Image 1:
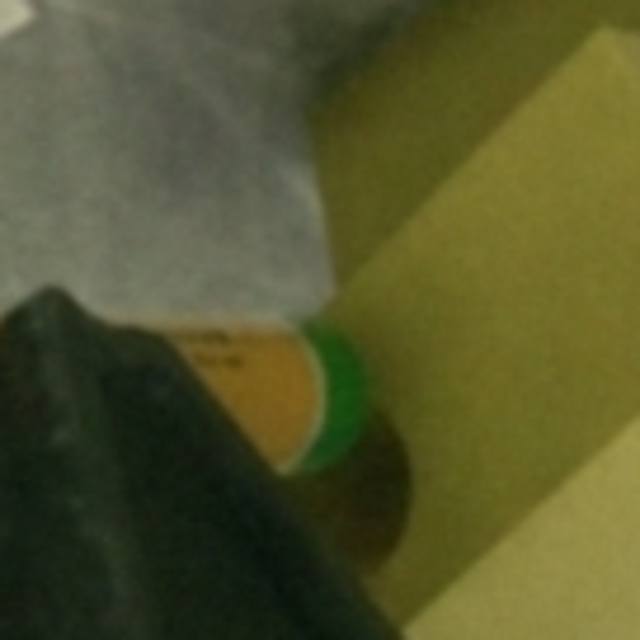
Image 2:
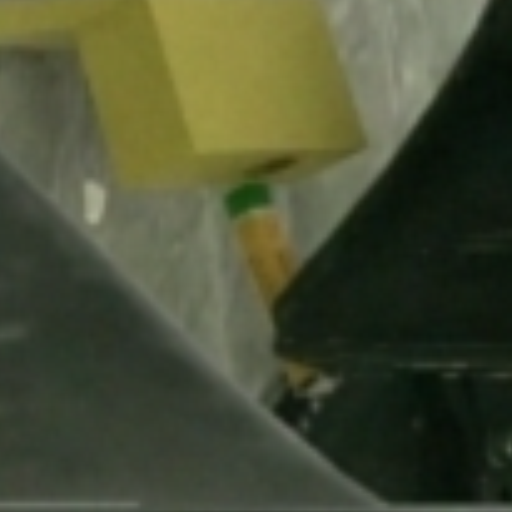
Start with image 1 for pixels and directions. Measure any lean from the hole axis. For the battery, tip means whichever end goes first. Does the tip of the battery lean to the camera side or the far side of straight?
It leans to the far side, by 9°.
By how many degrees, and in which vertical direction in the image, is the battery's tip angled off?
4° up
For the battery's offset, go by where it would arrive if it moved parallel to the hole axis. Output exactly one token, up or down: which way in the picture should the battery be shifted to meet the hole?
down
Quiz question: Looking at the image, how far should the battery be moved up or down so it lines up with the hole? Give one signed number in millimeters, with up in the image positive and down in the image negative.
-6.3 mm
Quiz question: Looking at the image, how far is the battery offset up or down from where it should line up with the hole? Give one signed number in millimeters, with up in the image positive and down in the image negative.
+6.3 mm
